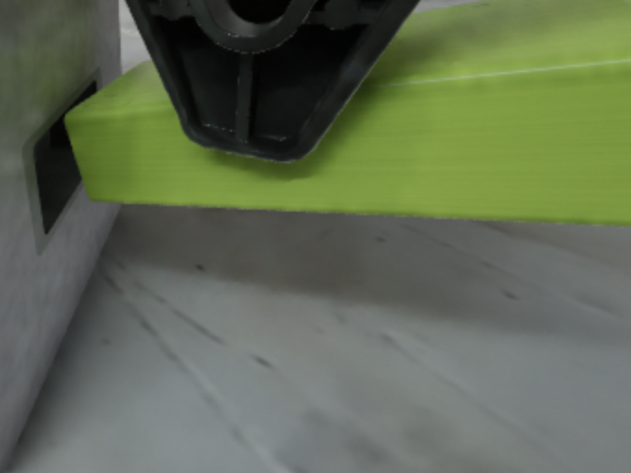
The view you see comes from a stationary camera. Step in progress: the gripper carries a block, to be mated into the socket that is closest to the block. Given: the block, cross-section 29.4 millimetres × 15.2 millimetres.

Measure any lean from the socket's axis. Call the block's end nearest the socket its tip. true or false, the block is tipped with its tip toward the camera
false
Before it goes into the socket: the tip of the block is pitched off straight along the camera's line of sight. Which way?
Away from the lens
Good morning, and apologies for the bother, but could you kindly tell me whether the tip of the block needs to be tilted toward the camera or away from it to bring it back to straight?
Toward
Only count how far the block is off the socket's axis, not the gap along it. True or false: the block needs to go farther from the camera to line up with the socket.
False
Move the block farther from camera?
No
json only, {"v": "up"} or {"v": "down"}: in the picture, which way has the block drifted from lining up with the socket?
{"v": "up"}
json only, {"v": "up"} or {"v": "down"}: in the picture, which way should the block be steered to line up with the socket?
{"v": "down"}
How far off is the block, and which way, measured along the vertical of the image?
4.8 mm toward the top
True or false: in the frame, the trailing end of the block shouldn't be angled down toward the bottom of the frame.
False
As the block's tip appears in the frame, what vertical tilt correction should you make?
Tip tilted up
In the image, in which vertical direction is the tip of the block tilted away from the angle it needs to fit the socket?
Down
